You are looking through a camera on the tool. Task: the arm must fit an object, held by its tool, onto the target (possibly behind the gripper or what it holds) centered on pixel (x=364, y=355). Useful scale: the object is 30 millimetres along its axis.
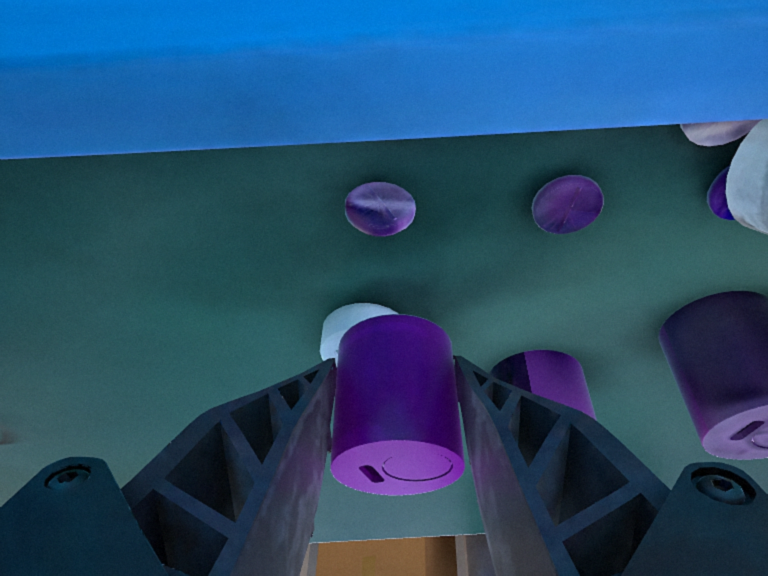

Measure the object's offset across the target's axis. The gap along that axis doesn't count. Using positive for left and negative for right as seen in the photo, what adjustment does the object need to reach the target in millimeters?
+7.6 mm
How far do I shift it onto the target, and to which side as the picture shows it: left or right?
7.6 mm to the left
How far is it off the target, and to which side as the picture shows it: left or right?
7.6 mm to the right
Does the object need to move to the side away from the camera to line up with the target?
Yes
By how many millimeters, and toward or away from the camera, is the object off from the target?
7.2 mm toward the camera.
